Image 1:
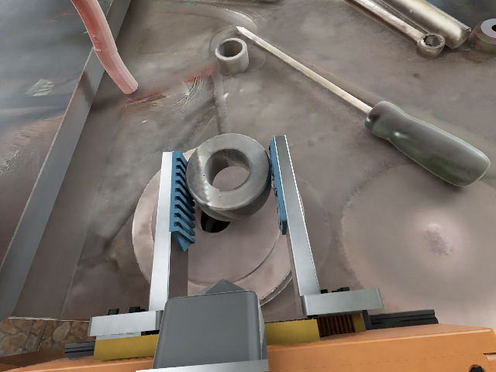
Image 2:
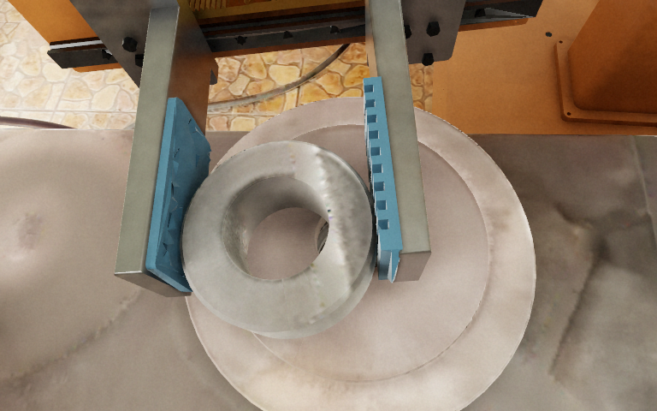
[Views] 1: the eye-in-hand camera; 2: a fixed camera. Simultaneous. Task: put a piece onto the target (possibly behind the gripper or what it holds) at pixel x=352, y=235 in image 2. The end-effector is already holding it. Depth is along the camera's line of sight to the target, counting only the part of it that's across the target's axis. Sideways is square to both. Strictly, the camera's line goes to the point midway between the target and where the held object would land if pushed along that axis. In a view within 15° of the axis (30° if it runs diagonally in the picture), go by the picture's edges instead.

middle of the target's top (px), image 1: (213, 214)
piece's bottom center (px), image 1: (232, 184)
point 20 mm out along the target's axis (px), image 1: (204, 202)
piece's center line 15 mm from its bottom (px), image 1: (227, 171)
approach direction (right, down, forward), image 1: [0.13, 0.42, 0.90]
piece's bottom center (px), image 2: (291, 249)
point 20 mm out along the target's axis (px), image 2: (350, 210)
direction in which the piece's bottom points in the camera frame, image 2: [0.10, 0.39, 0.92]
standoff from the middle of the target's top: 19.0 mm
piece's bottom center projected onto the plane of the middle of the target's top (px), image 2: (302, 268)
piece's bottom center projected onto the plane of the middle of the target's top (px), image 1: (238, 197)

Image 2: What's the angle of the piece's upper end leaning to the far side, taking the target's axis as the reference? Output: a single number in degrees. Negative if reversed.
0

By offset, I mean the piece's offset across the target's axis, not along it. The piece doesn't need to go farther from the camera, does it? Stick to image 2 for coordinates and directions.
Yes, it does.

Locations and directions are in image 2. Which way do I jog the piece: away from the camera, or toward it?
away

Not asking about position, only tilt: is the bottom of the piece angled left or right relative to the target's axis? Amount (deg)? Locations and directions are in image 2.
right, 1°
